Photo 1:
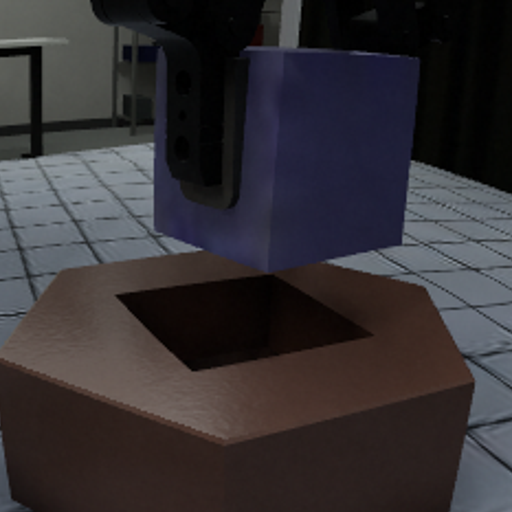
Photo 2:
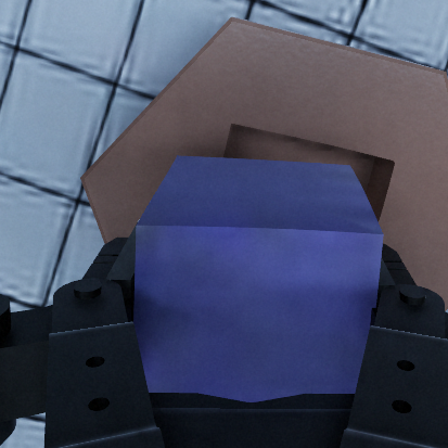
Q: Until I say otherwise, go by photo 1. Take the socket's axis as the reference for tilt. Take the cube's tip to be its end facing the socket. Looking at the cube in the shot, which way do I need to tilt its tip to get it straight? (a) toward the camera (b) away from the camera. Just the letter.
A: b
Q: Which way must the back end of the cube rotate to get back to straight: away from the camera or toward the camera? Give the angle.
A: Toward the camera, 2°
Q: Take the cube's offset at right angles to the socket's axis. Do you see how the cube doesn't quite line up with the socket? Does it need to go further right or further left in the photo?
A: It needs to go further left.
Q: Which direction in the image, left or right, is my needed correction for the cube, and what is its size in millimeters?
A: Left, 9.6 mm
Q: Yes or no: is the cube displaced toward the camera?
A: No
